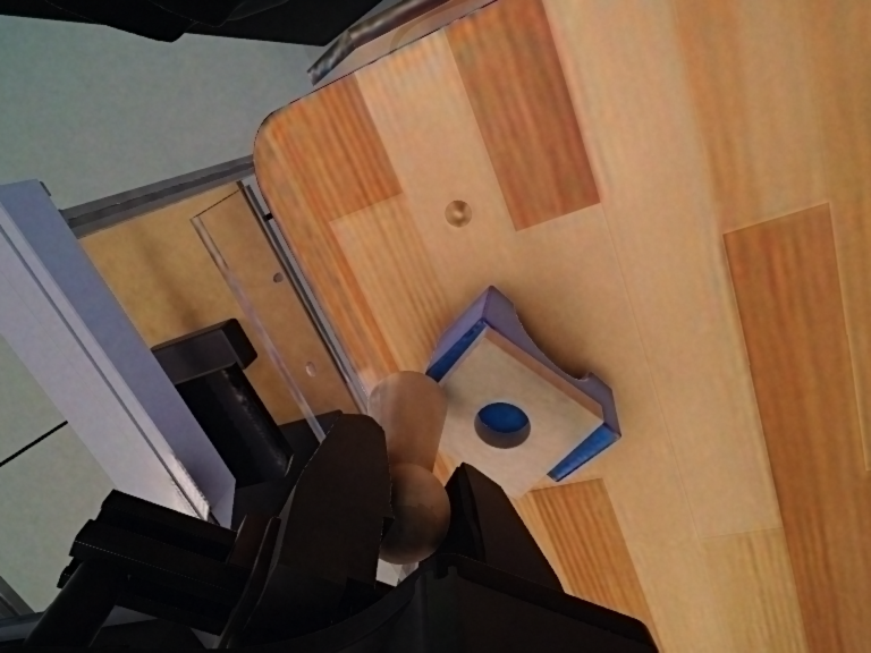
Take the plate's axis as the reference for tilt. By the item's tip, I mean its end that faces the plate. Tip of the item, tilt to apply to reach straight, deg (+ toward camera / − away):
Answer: 11°

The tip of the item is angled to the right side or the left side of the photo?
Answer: It is angled to the left side.

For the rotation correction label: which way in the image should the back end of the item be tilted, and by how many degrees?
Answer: Left, 10°

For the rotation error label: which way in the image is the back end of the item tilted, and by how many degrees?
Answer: Right, 10°

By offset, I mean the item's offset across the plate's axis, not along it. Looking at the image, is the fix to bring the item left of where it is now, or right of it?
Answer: The fix is to bring it right.

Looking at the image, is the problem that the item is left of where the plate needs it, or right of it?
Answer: It's left of it.

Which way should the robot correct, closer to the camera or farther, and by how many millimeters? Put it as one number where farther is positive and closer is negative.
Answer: +4 mm
